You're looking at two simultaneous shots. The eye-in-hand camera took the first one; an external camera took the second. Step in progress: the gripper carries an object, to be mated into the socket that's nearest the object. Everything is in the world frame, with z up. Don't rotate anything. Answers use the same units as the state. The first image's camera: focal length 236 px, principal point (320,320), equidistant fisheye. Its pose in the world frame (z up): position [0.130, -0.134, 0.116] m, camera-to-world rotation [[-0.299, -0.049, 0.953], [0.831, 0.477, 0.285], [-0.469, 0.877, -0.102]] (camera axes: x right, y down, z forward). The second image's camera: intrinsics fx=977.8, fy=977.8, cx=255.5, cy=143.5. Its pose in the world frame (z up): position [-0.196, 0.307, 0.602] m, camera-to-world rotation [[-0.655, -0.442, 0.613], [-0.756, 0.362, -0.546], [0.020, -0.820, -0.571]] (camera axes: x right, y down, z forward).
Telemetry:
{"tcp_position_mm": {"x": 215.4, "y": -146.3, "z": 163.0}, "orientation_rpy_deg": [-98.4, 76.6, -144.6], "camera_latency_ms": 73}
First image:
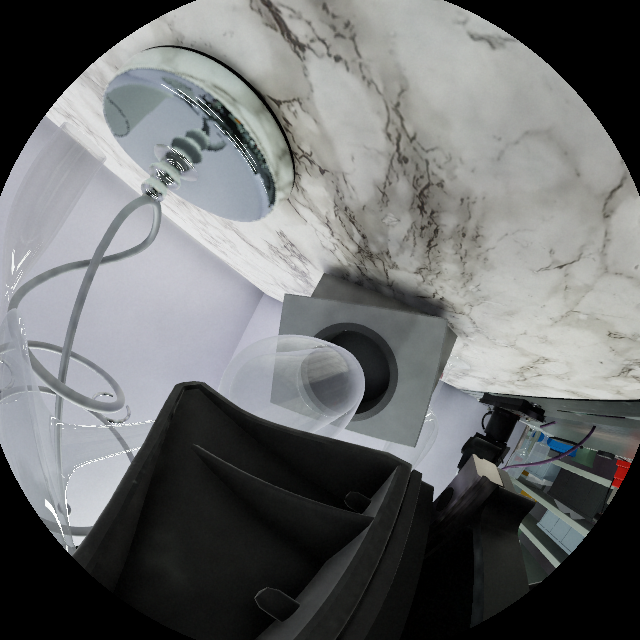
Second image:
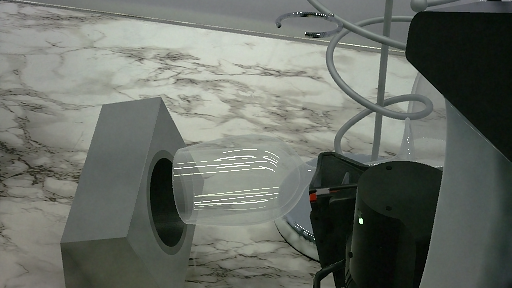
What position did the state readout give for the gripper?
{"x": 215.4, "y": -146.3, "z": 163.0}

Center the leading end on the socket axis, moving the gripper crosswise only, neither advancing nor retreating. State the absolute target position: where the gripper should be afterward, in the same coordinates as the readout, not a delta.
{"x": 208.8, "y": -141.8, "z": 154.9}

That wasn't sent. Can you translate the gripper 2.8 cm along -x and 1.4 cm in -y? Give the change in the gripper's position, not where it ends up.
{"x": -28.0, "y": -14.0, "z": 0.0}
